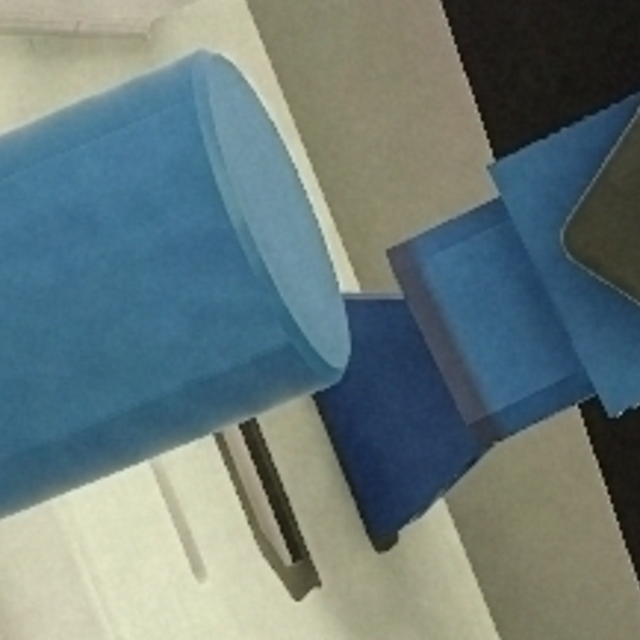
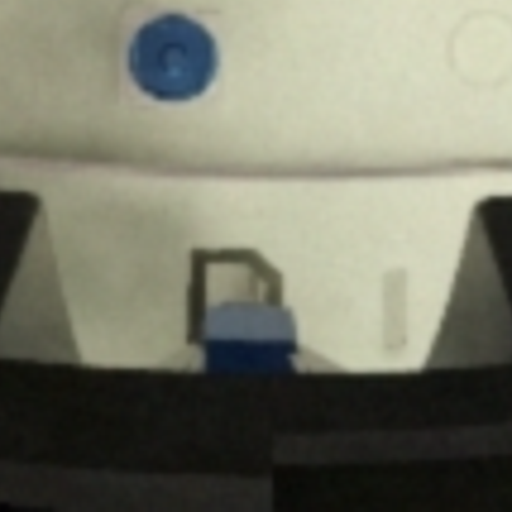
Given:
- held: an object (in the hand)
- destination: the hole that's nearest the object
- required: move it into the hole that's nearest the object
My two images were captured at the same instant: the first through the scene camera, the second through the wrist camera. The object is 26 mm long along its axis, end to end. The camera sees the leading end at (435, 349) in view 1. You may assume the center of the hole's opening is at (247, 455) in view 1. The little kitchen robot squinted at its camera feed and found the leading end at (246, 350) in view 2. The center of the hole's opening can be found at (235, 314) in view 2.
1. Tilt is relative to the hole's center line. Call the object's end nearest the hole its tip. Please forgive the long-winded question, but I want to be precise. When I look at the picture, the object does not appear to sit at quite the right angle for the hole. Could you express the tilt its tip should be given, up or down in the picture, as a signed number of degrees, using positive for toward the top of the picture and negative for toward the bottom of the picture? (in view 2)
-4.2°
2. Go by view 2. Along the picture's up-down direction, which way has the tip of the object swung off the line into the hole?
Upward
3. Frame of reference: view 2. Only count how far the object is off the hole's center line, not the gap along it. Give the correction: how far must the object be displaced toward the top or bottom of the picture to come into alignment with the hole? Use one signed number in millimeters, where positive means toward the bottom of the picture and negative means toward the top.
-2 mm
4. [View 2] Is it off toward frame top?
No
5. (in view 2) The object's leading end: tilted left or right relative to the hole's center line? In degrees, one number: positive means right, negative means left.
4.6
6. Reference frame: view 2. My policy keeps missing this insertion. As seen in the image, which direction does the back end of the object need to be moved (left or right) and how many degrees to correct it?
Right, 4.6 degrees
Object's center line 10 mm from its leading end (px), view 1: (551, 292)
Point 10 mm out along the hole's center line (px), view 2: (239, 328)
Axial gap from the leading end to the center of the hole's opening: 17 mm
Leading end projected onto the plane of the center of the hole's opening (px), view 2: (237, 326)
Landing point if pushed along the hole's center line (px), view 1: (235, 430)
